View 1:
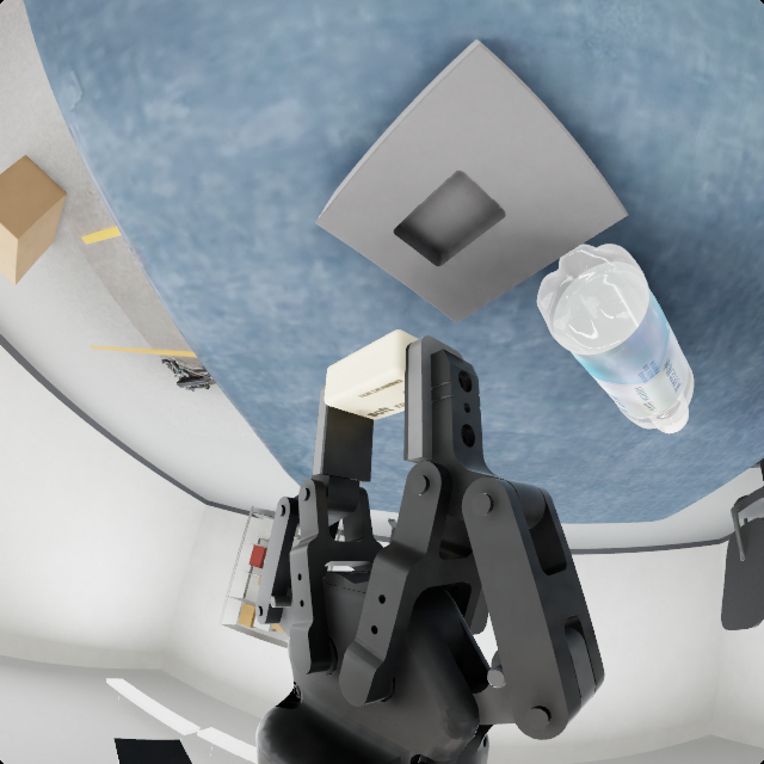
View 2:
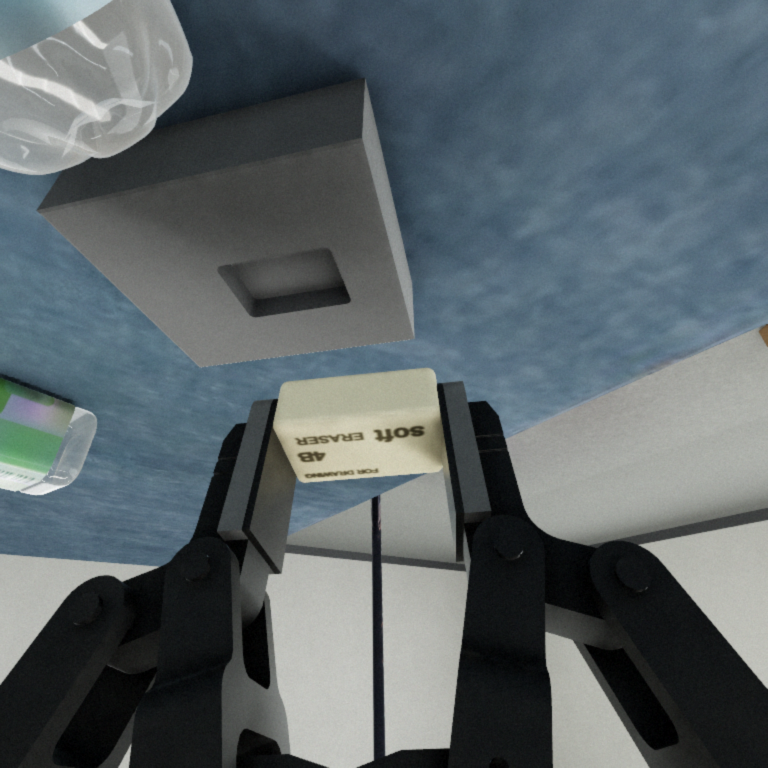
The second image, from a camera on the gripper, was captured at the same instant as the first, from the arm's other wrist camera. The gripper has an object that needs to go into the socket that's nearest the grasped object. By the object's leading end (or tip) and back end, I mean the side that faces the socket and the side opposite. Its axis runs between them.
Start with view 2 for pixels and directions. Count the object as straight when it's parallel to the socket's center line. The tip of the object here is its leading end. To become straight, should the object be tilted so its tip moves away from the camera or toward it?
It should be tilted so its tip moves toward the camera.

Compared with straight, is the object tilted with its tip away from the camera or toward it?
It's tilted with its tip away from the camera.

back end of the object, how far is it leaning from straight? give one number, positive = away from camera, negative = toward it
-13°

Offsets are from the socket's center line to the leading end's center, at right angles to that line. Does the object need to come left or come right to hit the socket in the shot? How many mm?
Left, 27 mm

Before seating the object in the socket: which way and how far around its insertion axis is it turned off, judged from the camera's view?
clockwise 5°

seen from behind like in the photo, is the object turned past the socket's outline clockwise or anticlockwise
clockwise

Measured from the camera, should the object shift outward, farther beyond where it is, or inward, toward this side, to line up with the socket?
Outward

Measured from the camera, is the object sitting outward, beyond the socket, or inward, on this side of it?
Inward

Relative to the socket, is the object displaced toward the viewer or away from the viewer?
Toward the viewer

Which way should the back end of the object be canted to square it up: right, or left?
It should be canted right.

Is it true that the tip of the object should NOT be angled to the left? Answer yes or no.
no

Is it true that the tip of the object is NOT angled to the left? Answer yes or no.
yes
